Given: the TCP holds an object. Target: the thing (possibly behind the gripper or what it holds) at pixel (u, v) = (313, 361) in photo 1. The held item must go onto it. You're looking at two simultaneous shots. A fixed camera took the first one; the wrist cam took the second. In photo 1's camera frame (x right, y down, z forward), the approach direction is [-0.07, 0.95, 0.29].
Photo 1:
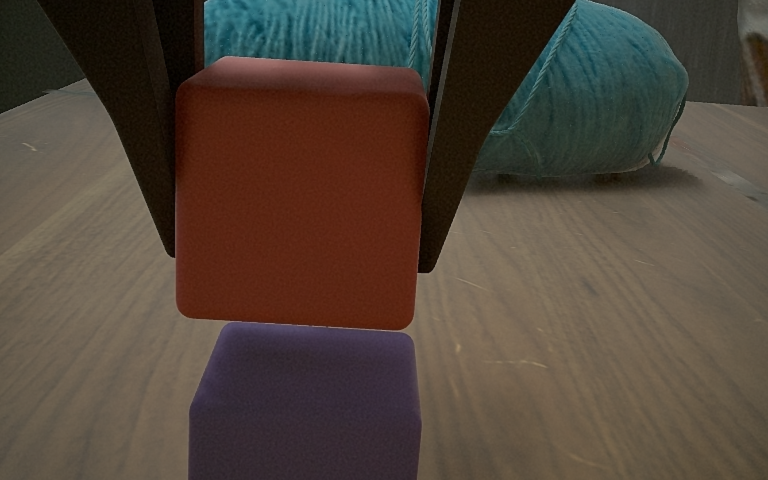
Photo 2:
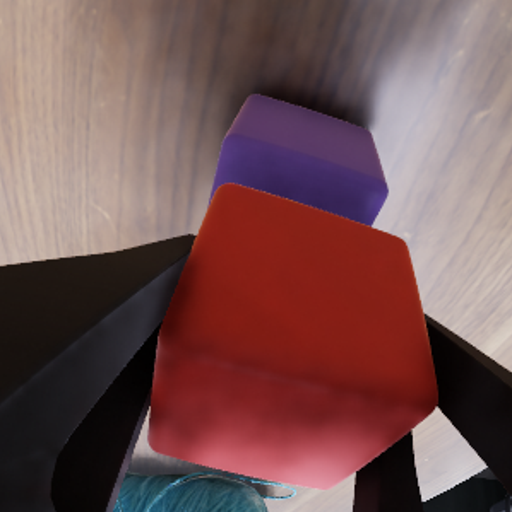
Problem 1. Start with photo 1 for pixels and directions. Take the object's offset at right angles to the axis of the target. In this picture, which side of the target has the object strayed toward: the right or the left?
It has strayed toward the left.

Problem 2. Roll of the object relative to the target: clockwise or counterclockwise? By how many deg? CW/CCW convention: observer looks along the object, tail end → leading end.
1 degree clockwise

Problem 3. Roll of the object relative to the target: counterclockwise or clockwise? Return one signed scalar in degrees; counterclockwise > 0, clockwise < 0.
-1

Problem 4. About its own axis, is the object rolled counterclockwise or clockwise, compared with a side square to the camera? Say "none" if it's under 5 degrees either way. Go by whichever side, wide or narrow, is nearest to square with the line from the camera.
none

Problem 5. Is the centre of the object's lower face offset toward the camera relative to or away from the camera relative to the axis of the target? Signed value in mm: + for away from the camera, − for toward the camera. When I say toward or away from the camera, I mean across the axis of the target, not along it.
2.2

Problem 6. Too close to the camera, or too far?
Too far.

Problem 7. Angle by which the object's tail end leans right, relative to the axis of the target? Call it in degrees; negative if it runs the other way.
-1
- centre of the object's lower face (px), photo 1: [302, 289]
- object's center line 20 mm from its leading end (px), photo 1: [307, 189]
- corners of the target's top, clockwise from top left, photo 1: [225, 317], [412, 329], [420, 416], [190, 402]
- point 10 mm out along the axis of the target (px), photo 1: [315, 314]
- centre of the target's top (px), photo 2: [284, 231]
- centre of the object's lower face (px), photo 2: [288, 276]
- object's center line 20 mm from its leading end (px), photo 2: [281, 342]
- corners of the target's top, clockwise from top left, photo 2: [224, 138], [391, 192], [329, 305], [196, 266]
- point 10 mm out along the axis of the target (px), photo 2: [281, 255]
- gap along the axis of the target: 14.1 mm
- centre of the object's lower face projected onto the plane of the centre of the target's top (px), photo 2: [292, 240]
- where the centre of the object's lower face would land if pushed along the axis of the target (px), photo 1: [299, 356]

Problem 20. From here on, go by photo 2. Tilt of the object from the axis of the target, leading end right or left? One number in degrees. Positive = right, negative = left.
0
